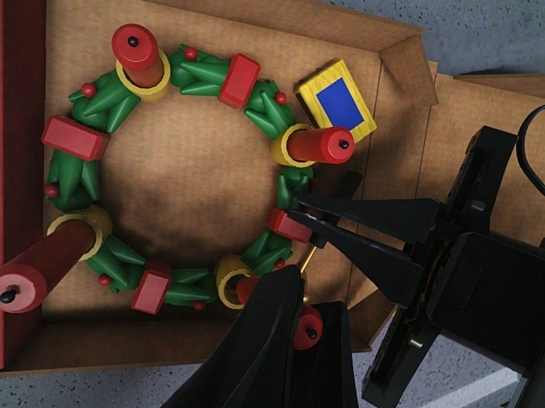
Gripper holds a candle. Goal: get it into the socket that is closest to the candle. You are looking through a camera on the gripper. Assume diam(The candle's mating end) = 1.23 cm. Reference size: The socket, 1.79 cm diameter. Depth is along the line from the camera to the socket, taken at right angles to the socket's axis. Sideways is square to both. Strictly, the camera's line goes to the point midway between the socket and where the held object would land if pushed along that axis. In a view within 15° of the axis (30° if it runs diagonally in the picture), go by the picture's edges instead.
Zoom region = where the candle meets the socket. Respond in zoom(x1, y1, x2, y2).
zoom(180, 230, 280, 330)
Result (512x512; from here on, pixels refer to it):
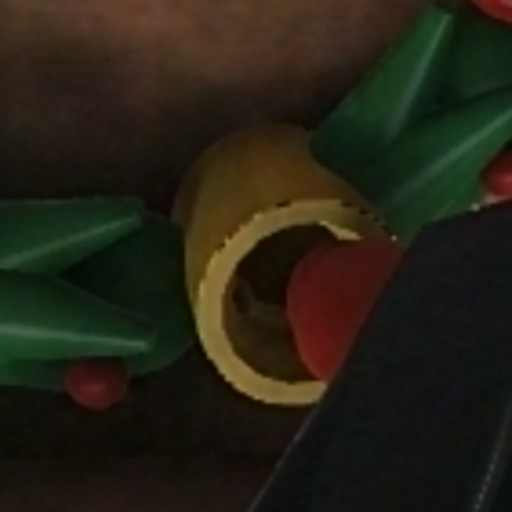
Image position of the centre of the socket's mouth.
[306, 303]
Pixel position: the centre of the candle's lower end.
[336, 292]
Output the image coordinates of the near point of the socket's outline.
[273, 231]
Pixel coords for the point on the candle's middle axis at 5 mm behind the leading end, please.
[351, 302]
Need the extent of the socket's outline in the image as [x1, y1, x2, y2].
[222, 223, 388, 382]
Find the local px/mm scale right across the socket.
9.3
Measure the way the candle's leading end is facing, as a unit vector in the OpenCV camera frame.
[-0.39, 0.00, 0.92]
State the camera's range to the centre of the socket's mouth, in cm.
19.5 cm
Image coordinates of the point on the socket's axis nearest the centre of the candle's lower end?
[312, 317]
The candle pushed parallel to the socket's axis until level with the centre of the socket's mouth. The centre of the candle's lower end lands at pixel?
[329, 278]
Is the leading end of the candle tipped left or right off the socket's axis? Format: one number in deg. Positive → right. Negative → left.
-10.7
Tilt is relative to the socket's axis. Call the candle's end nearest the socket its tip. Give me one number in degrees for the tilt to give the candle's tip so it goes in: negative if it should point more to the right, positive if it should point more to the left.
-10.7°
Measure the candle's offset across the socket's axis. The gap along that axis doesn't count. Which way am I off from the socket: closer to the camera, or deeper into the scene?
Closer to the camera.
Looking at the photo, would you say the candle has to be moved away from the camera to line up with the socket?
Yes
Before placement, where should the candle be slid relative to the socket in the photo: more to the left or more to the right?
It should be slid more to the left.
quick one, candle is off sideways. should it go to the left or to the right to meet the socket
to the left
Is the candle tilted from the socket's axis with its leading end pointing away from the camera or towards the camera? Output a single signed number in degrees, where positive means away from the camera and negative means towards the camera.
5.6
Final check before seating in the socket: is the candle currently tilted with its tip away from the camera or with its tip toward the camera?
It is tilted with its tip 5.6° away from the camera.
